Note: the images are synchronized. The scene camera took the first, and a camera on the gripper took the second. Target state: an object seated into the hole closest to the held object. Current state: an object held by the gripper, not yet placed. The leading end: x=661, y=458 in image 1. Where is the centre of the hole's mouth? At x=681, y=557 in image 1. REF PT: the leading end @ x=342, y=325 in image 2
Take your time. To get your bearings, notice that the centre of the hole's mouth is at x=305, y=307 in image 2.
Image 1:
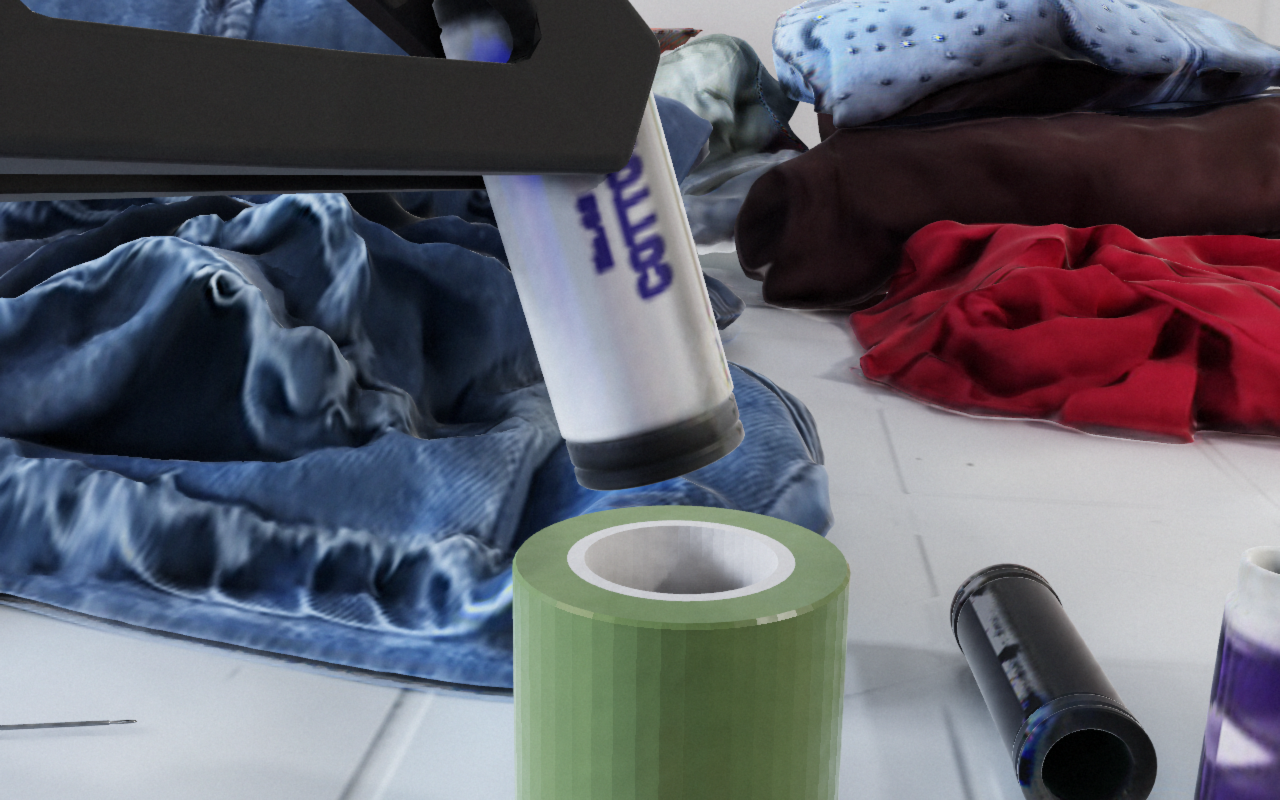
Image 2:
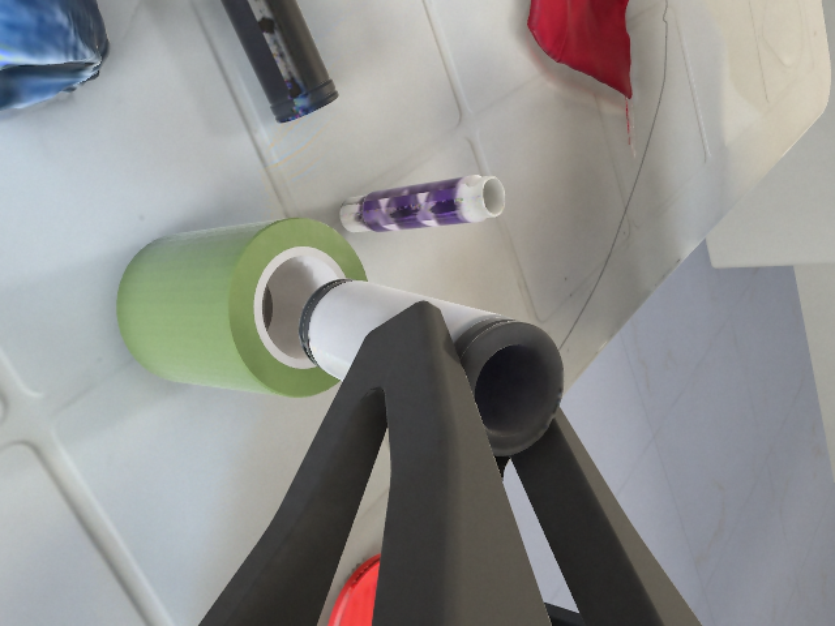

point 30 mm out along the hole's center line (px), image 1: x=686, y=306
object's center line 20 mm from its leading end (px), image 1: x=612, y=289
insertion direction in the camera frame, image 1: [-0.01, 0.97, 0.24]
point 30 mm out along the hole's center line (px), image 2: x=402, y=307
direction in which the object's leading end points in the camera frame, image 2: [-0.52, -0.15, 0.84]
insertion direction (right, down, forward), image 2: [-0.72, 0.00, 0.70]
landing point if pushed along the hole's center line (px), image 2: x=303, y=324
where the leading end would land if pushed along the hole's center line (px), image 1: x=659, y=565
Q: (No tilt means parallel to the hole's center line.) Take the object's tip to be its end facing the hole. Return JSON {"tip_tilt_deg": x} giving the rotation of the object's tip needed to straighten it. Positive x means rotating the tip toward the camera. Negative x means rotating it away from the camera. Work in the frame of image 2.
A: {"tip_tilt_deg": 14}
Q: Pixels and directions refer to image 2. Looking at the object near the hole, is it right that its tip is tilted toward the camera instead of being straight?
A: No
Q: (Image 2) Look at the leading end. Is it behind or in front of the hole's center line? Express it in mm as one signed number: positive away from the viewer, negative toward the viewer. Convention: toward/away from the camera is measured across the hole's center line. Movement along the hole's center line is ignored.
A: -0.5
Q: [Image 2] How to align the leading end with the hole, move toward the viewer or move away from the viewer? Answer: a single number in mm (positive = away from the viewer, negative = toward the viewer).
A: 0.5
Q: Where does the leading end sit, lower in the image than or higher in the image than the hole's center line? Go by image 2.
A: lower
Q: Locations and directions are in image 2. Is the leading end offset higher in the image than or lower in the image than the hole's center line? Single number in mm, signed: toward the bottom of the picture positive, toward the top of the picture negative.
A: 3.7
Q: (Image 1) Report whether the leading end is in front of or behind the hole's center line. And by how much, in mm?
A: 2.8 mm in front
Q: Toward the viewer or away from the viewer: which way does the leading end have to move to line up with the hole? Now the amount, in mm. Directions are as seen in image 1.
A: 2.8 mm away
